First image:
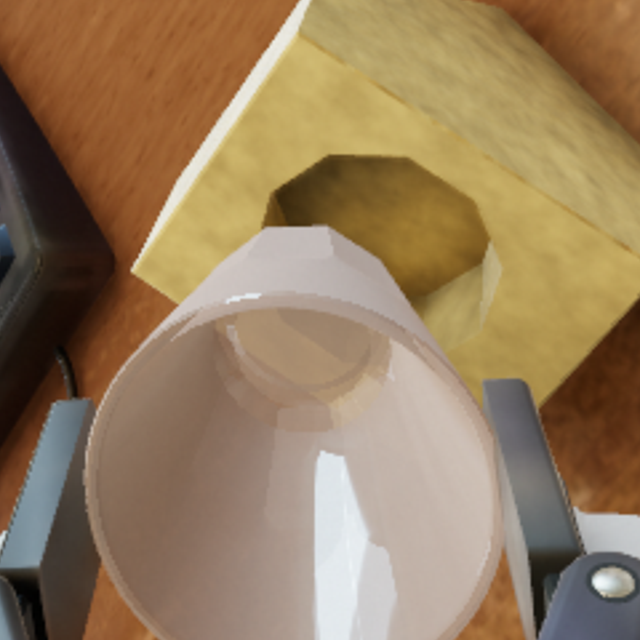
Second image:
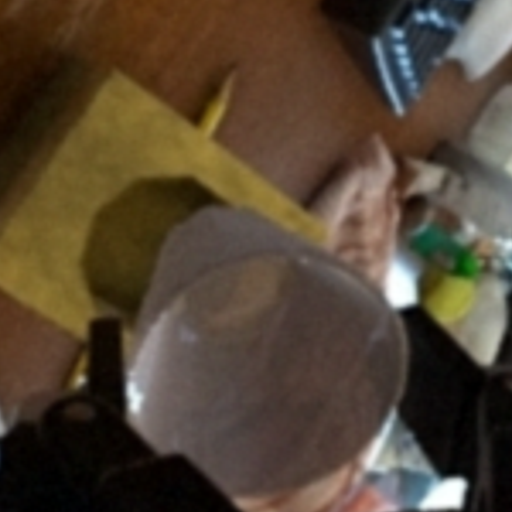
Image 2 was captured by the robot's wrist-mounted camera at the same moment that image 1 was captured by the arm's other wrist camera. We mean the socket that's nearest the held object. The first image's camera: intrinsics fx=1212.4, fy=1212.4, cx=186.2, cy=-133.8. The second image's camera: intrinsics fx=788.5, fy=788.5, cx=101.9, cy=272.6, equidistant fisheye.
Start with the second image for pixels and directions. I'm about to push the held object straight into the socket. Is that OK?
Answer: No. Tilt the held object's tail end 8° right and 9° toward the top of the picture, pivoting on its leading end. Move the held object 11.6 mm left and 1.5 mm toward the bottom of the picture. Then guide it straight in.
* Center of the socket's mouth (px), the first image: (374, 262)
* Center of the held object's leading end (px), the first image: (303, 314)
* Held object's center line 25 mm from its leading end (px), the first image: (298, 382)
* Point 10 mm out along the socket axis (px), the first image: (369, 292)
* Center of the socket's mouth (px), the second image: (165, 259)
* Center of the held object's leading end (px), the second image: (223, 267)
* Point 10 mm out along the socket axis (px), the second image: (174, 268)
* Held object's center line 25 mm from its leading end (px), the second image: (240, 311)
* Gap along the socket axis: 16.1 mm
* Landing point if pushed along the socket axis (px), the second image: (205, 252)
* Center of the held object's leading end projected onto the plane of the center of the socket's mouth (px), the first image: (315, 265)
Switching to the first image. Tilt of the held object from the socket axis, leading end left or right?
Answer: Left
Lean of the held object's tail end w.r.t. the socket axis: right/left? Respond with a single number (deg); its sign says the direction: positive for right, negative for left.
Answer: 5
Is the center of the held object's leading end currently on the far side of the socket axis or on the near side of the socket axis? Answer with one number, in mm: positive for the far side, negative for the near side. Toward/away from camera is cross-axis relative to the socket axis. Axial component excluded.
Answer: 4.2
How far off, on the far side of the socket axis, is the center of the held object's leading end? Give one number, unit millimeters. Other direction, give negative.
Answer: 4.2
